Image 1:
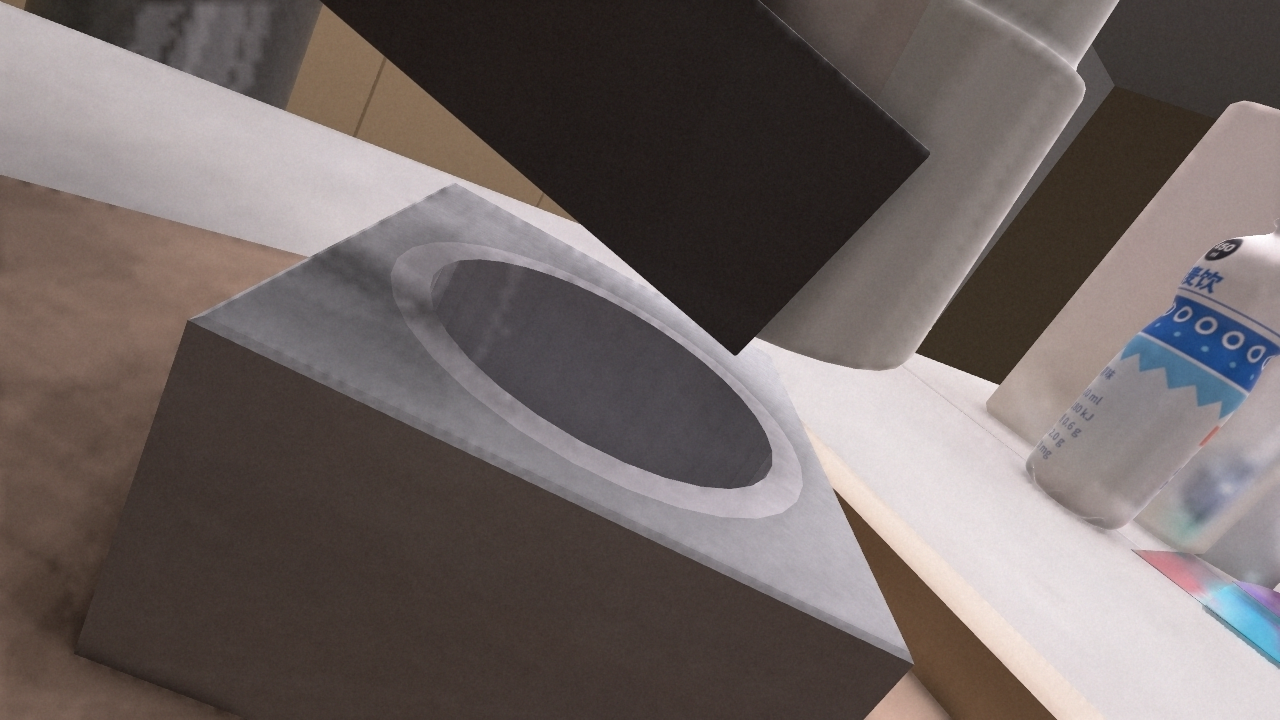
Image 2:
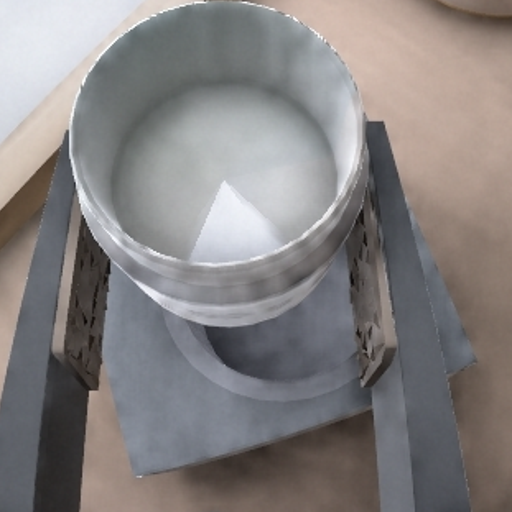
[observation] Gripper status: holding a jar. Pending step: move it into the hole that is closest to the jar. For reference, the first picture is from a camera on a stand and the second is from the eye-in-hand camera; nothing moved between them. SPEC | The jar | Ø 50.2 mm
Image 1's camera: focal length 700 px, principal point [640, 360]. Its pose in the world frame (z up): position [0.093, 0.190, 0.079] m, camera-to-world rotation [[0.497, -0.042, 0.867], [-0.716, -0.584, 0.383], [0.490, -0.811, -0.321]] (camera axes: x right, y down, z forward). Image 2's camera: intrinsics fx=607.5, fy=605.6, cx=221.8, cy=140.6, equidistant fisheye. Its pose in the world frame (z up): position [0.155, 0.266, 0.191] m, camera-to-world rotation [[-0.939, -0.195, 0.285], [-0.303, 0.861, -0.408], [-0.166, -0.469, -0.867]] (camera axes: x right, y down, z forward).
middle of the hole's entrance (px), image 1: [611, 360]
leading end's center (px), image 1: [746, 274]
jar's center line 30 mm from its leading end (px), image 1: [853, 66]
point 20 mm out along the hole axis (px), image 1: [684, 236]
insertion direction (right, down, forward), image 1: [-0.49, 0.81, 0.32]
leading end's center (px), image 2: [229, 216]
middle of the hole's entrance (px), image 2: [282, 275]
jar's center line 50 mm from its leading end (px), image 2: [215, 122]
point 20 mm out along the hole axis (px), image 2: [275, 250]
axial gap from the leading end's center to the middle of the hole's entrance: 18.6 mm
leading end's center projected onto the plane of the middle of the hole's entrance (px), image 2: [240, 242]
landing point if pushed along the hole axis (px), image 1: [680, 377]
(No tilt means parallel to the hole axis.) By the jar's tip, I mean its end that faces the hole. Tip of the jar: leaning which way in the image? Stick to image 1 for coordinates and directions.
Right
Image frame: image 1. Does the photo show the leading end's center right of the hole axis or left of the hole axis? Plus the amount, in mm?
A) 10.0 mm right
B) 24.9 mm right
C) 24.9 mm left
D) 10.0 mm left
A
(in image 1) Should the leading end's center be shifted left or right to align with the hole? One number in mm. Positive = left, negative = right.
+10.0
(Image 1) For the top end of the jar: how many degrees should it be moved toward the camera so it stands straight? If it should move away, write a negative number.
-6.2°
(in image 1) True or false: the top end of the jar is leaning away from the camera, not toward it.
False
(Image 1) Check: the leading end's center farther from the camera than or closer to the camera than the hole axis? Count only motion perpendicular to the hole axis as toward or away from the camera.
farther
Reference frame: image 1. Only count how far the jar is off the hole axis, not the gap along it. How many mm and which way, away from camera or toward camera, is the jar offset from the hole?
9.5 mm away from the camera.
